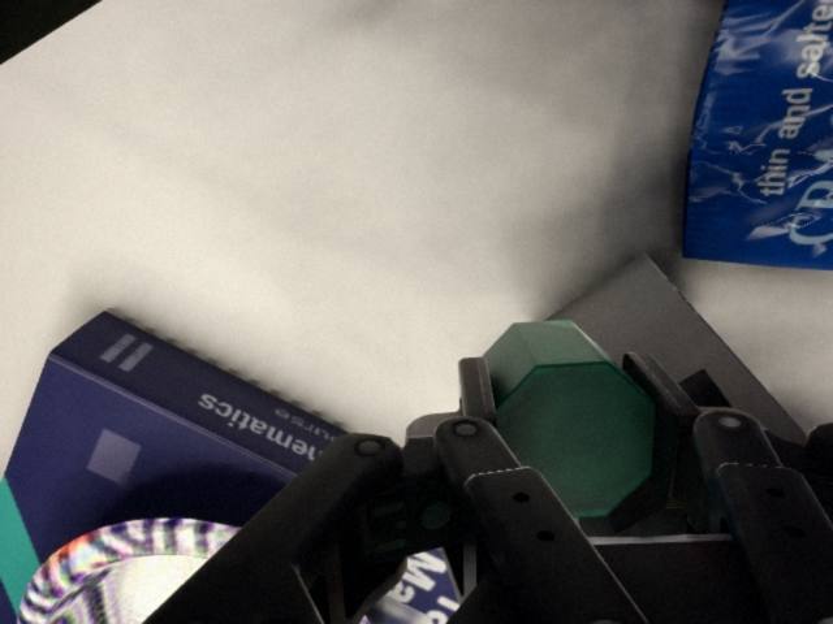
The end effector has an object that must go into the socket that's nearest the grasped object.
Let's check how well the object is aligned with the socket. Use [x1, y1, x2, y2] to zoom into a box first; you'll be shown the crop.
[353, 144, 833, 624]
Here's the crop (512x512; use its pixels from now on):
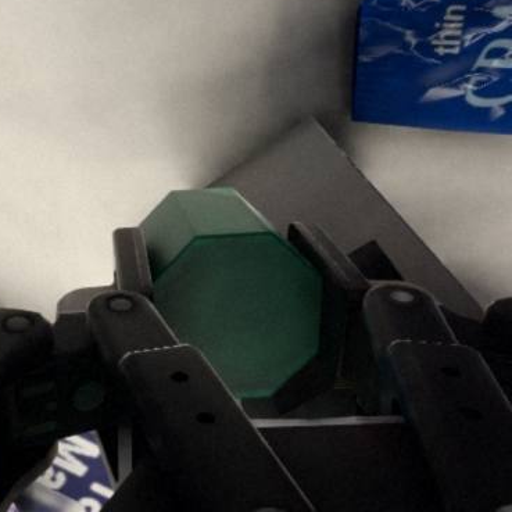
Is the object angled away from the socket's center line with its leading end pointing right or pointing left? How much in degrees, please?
right, 10°
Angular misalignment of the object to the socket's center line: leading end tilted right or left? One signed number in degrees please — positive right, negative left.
10
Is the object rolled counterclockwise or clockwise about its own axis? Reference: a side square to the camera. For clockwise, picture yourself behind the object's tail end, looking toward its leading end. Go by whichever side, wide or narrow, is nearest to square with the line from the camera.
clockwise
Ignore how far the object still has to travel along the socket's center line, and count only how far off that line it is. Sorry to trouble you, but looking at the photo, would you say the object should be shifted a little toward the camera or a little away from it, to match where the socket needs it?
away
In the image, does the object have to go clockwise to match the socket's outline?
Yes.
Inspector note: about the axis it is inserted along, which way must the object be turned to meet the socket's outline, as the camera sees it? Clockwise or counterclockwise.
clockwise
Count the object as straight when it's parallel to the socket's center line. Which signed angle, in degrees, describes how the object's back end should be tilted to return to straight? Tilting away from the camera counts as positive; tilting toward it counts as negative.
-5°
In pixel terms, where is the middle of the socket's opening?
(330, 320)
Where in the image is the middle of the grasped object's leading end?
(272, 332)
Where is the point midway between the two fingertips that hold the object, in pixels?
(211, 259)
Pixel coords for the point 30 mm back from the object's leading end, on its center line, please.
(180, 253)
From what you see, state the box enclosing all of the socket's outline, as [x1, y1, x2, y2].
[247, 238, 442, 417]
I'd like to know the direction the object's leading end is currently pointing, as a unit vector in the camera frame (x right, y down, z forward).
[0.75, 0.64, 0.14]
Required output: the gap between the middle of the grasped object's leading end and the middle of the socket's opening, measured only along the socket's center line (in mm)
9.4 mm
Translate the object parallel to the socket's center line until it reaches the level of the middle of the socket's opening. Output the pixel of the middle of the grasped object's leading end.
(294, 358)
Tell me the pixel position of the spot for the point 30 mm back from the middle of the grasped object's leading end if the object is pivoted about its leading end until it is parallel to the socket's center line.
(199, 242)
